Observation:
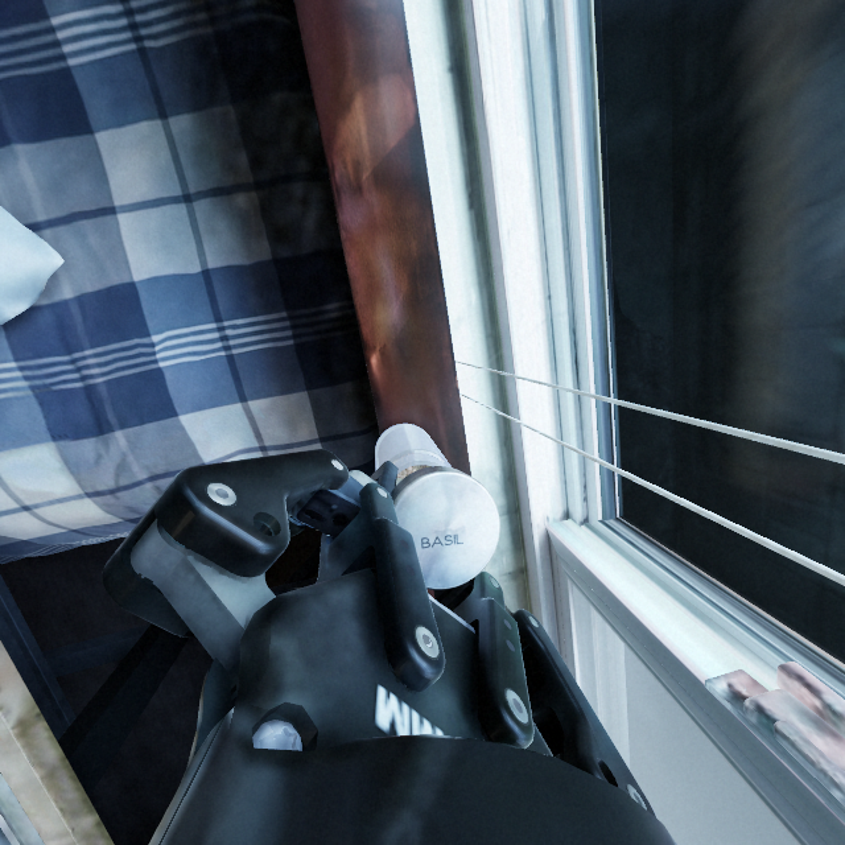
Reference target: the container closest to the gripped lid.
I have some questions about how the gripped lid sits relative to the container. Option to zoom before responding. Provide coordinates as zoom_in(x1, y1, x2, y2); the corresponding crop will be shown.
zoom_in(280, 350, 510, 580)
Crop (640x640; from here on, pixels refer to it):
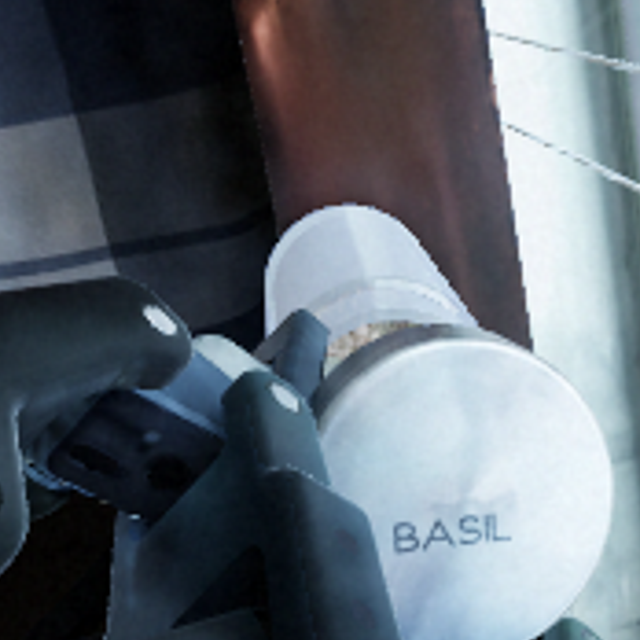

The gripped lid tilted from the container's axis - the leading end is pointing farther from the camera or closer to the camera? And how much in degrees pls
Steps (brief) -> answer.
Leading end at [434, 474]
10 mm back along its center line: [453, 496]
If it were straight, that would be at [447, 509]
The difference has a component of 9.3 px closer to the camera
At about 6.75 px/mm, that's 9.3 / 6.75 = 1.4 mm
Its tail end leans asin(1.4 / 10) = 8° that way, so its leading end points farther from the camera
Answer: farther, 8°

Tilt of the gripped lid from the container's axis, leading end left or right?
left

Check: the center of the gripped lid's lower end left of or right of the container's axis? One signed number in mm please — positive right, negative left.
3.1

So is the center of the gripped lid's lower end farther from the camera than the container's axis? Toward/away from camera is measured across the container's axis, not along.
no

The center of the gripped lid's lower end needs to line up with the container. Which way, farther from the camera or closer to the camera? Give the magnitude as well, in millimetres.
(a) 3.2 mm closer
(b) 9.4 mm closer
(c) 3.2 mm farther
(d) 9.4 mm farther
c
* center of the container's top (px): [391, 412]
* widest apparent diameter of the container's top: 218 px
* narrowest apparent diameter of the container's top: 199 px
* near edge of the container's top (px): [356, 314]
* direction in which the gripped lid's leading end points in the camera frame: [-0.21, -0.02, 0.98]
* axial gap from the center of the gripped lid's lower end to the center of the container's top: 31.9 mm
